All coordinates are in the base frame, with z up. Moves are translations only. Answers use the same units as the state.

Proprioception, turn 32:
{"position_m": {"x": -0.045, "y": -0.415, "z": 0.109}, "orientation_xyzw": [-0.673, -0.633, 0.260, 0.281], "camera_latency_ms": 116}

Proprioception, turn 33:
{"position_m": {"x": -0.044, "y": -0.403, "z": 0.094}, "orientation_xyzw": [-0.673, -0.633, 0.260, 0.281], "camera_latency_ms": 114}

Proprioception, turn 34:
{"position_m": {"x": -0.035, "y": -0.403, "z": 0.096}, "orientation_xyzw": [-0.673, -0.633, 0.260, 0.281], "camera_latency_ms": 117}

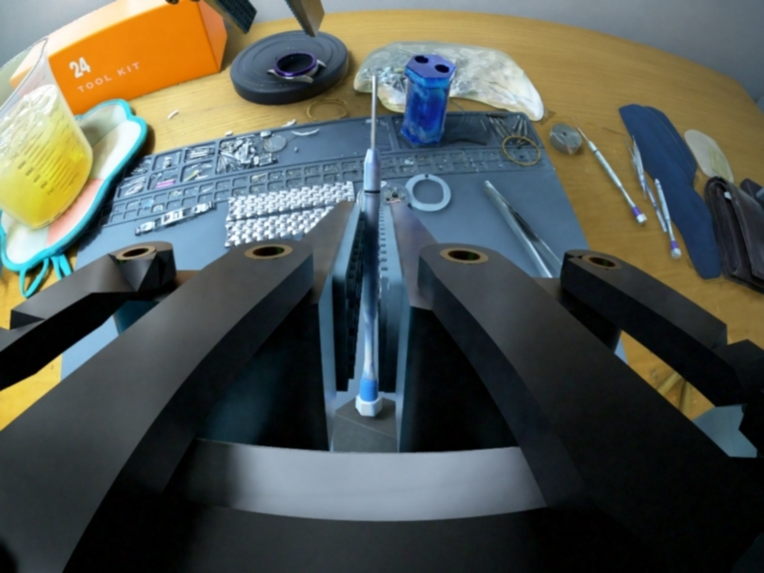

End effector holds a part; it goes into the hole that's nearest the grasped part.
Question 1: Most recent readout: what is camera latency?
117 ms
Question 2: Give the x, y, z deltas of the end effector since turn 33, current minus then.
{"x": 0.009, "y": 0.000, "z": 0.002}
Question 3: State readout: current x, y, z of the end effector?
{"x": -0.035, "y": -0.403, "z": 0.096}
